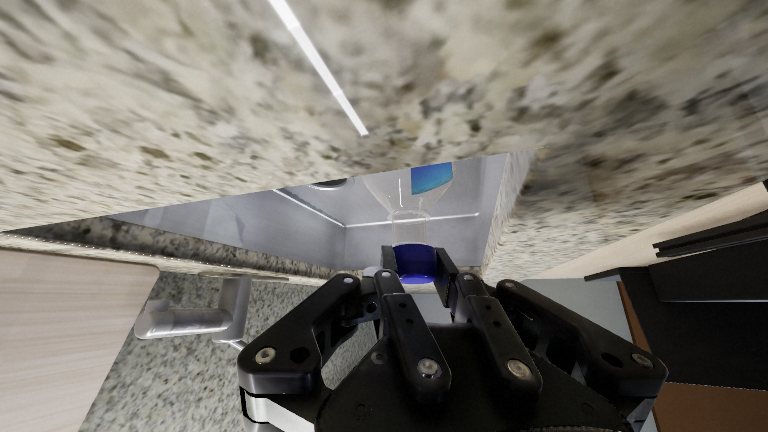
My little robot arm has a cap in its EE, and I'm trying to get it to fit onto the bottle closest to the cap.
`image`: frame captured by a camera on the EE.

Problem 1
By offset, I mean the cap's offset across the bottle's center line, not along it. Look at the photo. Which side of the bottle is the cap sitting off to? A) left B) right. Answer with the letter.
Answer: B
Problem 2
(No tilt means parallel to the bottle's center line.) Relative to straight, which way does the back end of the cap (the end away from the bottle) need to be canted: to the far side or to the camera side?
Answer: Far side
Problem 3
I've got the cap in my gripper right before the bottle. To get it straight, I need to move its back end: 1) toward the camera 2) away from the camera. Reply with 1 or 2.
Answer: 2
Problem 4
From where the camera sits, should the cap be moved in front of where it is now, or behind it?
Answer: behind
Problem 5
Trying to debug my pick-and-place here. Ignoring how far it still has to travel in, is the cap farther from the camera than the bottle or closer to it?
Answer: Closer
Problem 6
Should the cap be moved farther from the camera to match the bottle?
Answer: Yes
